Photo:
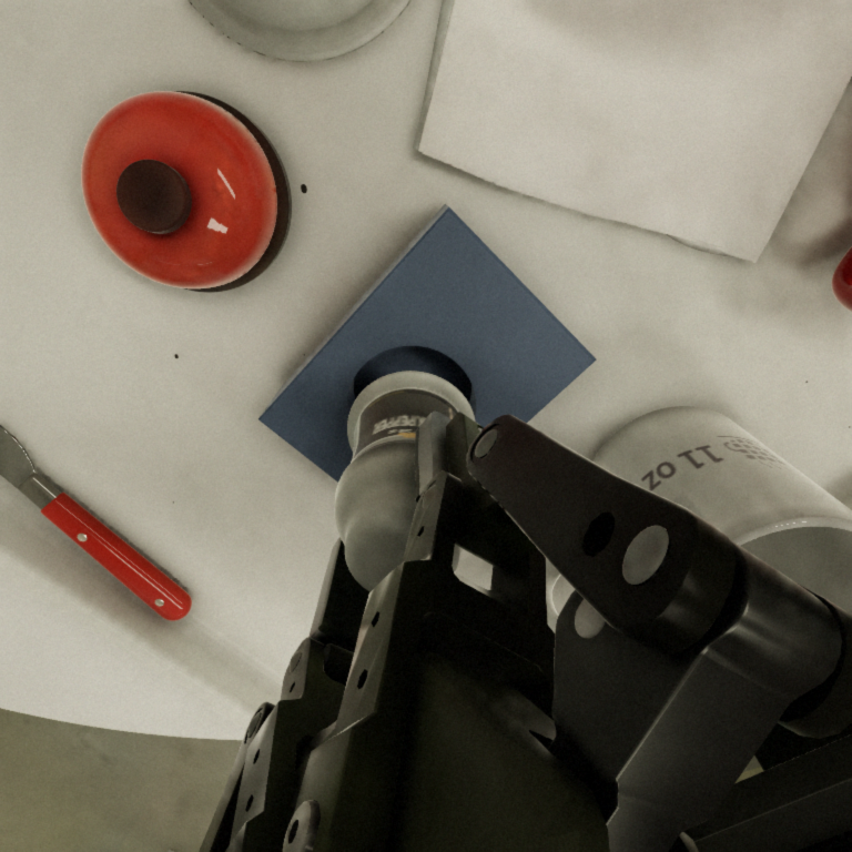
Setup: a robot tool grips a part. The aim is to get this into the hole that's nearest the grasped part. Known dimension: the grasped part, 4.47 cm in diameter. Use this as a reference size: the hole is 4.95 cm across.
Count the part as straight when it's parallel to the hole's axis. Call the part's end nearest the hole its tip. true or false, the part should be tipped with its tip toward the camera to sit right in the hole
false

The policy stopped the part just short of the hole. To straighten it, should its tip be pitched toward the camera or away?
Its tip should be pitched away from the camera.

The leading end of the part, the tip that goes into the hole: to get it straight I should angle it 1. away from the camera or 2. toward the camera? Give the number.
1
